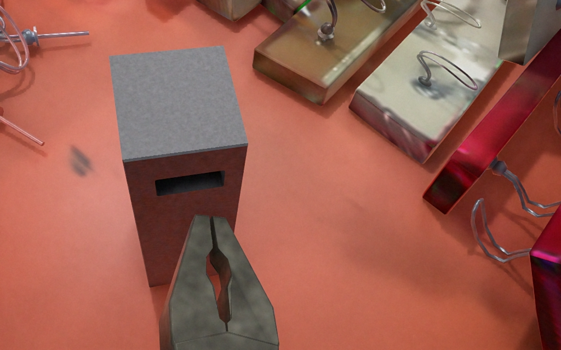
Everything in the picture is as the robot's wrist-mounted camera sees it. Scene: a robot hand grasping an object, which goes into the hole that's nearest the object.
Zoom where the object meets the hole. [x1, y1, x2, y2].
[60, 110, 300, 350]
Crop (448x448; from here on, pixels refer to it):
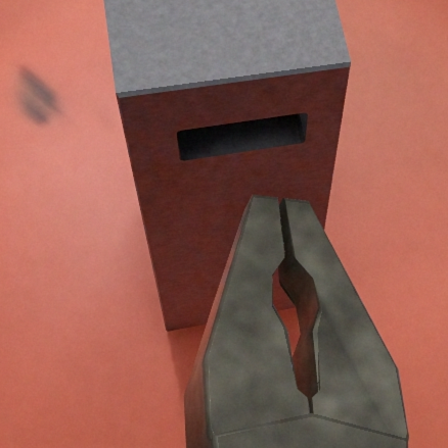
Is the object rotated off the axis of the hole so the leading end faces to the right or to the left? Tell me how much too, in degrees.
5° right
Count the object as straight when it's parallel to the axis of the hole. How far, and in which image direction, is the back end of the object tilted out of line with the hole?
5° to the left
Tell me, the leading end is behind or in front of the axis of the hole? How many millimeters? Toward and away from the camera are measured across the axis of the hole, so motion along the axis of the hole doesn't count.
1.6 mm in front
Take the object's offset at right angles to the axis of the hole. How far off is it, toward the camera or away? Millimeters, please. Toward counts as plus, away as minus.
+1.6 mm
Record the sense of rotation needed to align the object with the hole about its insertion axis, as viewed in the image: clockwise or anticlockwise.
anticlockwise
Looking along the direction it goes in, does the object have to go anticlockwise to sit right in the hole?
Yes
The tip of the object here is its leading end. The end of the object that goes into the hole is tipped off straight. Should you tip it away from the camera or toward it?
toward
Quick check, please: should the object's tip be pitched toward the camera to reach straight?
Yes
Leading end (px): [276, 205]
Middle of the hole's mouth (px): [243, 137]
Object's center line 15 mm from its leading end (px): [284, 299]
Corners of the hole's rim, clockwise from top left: [176, 131], [308, 112], [305, 142], [179, 161]
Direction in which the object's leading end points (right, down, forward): [-0.16, -0.76, 0.63]
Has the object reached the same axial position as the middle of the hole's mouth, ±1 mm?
No
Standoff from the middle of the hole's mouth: 12.5 mm
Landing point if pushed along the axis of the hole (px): [260, 128]
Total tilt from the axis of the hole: 12°
